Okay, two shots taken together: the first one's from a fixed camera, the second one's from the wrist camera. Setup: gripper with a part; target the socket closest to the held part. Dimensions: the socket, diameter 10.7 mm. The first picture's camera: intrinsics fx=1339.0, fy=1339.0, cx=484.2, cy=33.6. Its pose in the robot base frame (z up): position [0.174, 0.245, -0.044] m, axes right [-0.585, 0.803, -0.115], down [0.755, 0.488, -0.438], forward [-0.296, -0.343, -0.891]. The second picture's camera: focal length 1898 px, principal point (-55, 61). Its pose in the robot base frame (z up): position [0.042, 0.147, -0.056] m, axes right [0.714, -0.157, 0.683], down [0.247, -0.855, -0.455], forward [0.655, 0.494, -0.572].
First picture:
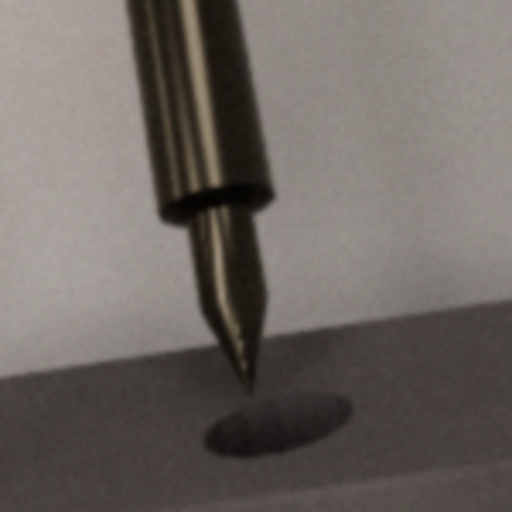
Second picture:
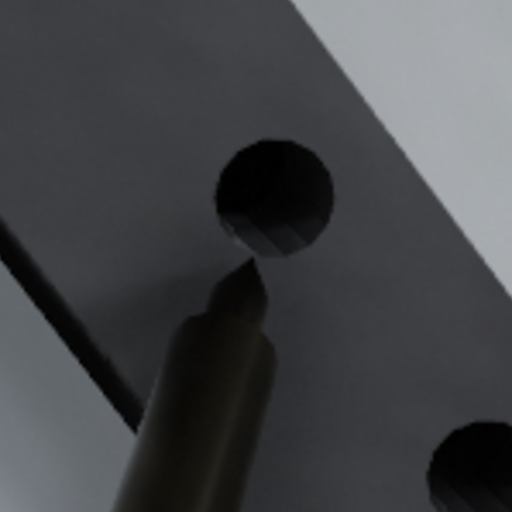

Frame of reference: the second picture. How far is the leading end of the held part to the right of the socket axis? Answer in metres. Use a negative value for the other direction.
-0.002
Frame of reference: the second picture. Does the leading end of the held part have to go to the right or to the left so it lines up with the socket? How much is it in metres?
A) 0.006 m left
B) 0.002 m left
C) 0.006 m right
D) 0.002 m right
D
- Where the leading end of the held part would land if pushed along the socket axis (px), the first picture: (252, 404)
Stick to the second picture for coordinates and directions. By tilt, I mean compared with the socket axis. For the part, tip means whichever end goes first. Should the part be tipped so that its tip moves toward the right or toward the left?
Its tip should move toward the left.
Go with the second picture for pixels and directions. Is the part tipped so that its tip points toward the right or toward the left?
Its tip points toward the right.
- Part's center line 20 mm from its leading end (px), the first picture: (207, 147)
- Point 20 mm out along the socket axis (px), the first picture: (226, 144)
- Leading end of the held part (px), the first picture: (251, 397)
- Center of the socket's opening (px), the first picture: (279, 423)
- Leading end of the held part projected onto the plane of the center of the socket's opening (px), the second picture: (252, 255)
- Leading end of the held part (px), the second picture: (253, 256)
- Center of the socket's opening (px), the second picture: (274, 198)
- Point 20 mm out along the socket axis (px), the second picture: (325, 240)
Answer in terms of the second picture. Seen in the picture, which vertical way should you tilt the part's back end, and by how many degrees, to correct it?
Up, 23°
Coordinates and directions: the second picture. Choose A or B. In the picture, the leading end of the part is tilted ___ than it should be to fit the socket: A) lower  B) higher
B
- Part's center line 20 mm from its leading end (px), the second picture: (210, 395)
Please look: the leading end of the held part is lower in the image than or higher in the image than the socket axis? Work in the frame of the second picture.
Lower
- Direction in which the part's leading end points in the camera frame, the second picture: [0.30, -0.47, 0.83]
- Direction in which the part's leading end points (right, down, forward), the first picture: [0.24, 0.88, -0.40]
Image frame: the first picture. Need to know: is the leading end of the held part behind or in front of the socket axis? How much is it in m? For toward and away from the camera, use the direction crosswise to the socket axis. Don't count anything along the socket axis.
0.005 m behind
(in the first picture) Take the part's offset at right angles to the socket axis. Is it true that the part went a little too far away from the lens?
Yes
